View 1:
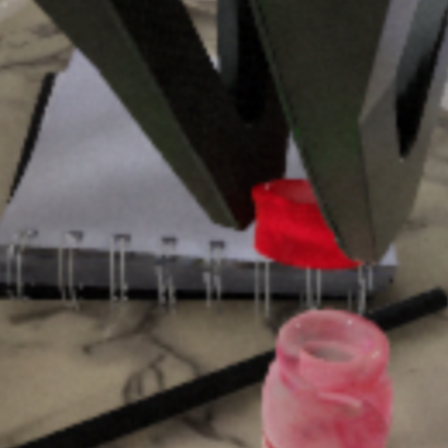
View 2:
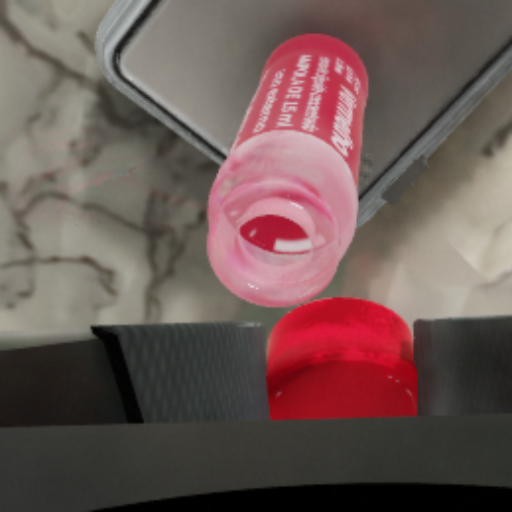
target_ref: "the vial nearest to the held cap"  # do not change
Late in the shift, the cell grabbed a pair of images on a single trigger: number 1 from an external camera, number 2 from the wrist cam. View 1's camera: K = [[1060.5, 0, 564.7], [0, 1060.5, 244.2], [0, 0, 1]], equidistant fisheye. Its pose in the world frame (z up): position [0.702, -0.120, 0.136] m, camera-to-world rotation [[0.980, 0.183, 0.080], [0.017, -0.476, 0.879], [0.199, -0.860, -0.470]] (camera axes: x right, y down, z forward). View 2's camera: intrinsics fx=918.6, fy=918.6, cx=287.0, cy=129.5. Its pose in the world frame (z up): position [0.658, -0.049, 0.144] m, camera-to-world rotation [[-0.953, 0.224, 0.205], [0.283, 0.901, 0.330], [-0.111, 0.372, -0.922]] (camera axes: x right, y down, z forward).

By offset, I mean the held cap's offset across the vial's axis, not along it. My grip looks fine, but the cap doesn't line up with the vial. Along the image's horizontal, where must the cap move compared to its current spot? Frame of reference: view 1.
To the right of it.
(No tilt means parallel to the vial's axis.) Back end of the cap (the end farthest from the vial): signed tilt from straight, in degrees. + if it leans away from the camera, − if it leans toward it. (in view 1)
16°
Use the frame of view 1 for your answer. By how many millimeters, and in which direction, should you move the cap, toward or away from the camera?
10.0 mm toward the camera
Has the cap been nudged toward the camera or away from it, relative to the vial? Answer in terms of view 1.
Away from it
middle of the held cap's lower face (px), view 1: [309, 254]
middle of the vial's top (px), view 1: [334, 339]
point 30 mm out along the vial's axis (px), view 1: [356, 140]
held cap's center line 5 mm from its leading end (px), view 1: [313, 219]
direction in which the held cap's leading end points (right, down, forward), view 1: [-0.18, 0.96, 0.20]
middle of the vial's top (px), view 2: [271, 253]
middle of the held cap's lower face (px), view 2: [340, 344]
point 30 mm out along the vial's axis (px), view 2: [227, 425]
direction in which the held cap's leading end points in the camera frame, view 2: [0.01, -0.61, 0.79]
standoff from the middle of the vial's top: 0.0072 m
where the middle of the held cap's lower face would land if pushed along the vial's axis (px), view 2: [343, 308]
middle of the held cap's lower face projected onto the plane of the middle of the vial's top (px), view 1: [305, 296]
